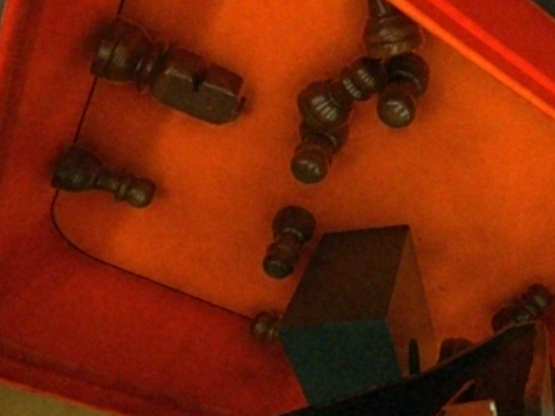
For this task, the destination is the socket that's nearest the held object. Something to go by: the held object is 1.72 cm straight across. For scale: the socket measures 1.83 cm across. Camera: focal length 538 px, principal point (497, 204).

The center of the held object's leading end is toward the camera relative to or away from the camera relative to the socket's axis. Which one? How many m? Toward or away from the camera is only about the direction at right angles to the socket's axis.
Can't tell exactly from this view: probably between 0.0040 m toward and 0.0070 m away. A closer look or another angle would help.
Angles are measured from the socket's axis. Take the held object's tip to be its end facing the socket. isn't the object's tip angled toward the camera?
no
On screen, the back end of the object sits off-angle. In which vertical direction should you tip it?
Up
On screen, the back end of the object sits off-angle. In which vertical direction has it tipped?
Down
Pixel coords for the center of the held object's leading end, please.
(447, 361)
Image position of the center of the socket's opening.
(414, 363)
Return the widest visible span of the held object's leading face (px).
50 px
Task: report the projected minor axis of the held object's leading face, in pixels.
19 px
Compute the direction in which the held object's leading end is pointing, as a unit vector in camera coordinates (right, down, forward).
[-0.95, 0.12, 0.29]
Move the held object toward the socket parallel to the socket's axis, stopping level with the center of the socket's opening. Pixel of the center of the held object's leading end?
(414, 364)
